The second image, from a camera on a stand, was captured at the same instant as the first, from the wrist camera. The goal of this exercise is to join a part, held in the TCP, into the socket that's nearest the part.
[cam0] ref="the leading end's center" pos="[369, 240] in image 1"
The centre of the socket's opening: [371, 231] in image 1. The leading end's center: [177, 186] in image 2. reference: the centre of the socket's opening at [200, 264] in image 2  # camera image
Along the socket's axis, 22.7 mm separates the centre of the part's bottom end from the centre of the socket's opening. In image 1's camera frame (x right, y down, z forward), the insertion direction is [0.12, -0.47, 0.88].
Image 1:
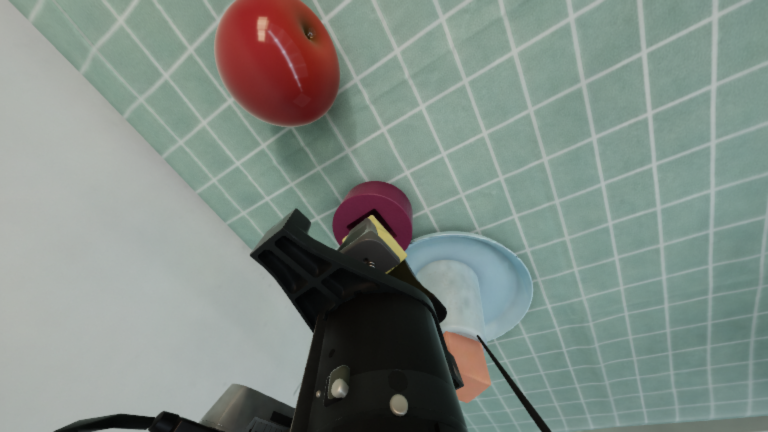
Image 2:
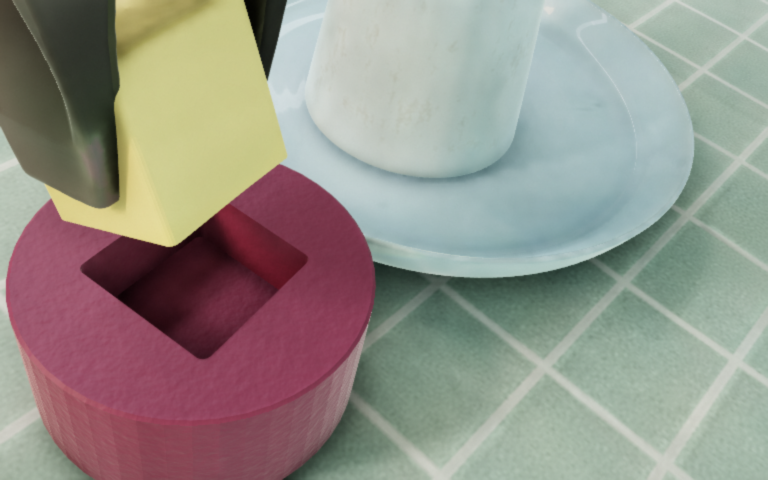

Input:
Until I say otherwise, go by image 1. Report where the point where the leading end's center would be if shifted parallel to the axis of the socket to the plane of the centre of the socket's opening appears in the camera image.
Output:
[373, 227]

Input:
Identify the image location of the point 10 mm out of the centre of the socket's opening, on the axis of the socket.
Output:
[369, 236]

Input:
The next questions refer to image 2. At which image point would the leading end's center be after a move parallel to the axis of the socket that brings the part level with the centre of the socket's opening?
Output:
[180, 260]

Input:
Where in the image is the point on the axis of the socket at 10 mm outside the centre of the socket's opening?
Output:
[200, 233]

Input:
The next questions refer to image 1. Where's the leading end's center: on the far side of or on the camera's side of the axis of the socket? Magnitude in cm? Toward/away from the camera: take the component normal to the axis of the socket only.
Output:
camera's side, 0.45 cm

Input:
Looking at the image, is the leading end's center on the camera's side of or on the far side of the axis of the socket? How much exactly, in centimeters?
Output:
camera's side, 0.45 cm

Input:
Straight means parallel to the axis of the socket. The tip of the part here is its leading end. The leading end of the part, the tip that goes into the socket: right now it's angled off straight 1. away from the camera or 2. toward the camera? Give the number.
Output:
1

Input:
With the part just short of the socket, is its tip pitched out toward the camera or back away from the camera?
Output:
Back away from the camera

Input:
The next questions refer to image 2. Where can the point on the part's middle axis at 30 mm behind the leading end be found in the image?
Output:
[120, 43]

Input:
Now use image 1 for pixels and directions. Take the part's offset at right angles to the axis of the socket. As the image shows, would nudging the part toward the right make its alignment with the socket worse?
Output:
Yes

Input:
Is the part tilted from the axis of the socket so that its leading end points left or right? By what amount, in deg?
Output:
left, 15°

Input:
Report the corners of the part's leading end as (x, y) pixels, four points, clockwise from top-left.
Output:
[341, 240], [372, 213], [395, 241], [367, 266]

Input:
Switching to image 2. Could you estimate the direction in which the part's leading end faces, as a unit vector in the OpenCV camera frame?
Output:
[0.20, 0.82, 0.53]

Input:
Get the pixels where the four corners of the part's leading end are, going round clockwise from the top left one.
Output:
[57, 218], [180, 139], [294, 154], [172, 248]
